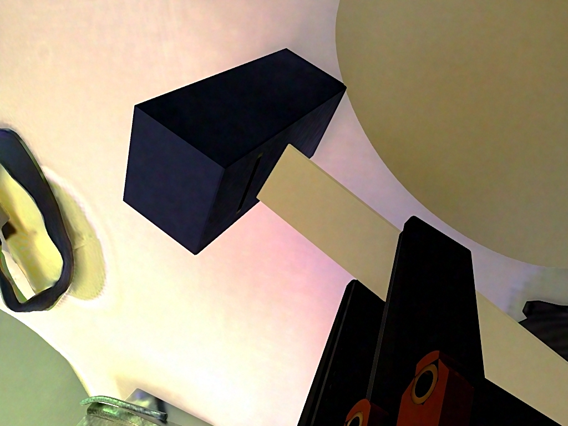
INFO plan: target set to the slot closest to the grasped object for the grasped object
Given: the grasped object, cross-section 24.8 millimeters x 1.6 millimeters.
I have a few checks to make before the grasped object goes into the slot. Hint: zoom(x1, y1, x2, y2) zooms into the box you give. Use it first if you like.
zoom(220, 70, 480, 330)
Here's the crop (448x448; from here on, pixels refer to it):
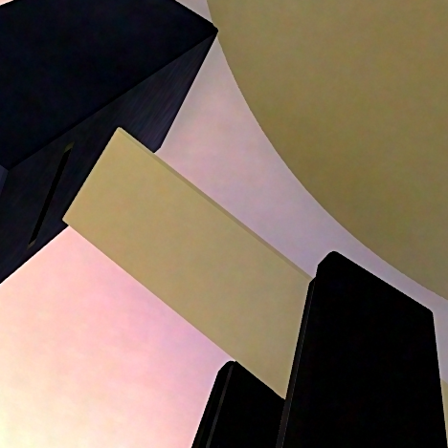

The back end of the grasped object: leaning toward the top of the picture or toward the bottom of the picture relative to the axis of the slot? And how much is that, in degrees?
4.0° down

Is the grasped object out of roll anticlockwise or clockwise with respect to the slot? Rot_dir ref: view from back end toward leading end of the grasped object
Clockwise

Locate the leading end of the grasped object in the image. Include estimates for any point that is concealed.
[89, 175]

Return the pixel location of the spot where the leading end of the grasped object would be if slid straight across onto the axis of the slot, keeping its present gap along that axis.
[69, 212]

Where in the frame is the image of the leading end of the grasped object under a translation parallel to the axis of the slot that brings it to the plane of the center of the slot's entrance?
[68, 160]

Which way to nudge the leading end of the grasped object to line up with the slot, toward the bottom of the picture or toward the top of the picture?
Down

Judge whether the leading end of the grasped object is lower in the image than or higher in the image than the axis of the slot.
Higher

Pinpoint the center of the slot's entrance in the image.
[49, 198]

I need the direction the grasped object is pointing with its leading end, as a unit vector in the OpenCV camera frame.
[-0.77, -0.63, 0.11]

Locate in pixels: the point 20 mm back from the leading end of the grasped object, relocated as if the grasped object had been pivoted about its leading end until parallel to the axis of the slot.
[172, 232]

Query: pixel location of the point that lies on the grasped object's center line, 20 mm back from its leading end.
[168, 238]

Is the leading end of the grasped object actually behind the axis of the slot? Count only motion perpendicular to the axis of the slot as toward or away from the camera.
No

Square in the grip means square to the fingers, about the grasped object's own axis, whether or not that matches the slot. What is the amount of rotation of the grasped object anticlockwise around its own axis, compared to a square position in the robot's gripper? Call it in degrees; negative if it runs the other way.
-3.3

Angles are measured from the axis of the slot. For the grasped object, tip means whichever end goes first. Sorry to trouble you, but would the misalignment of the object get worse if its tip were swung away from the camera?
No

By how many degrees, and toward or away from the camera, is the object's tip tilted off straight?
3.4 degrees, toward the camera.

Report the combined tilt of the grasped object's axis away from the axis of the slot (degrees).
5.2
